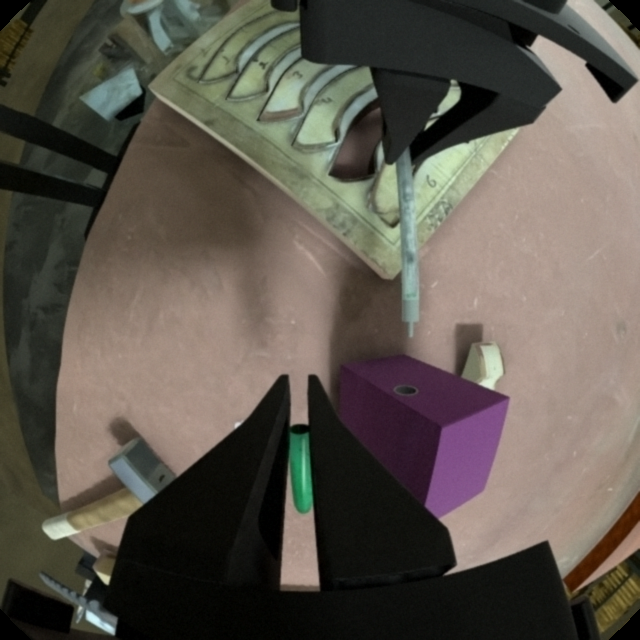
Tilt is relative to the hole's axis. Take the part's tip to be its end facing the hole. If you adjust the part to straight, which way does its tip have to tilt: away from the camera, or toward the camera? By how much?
Away from the camera, 5.6 degrees
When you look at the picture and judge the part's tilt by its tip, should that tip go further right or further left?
The tip should go further left.
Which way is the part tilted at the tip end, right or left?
Right
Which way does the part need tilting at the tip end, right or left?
Left
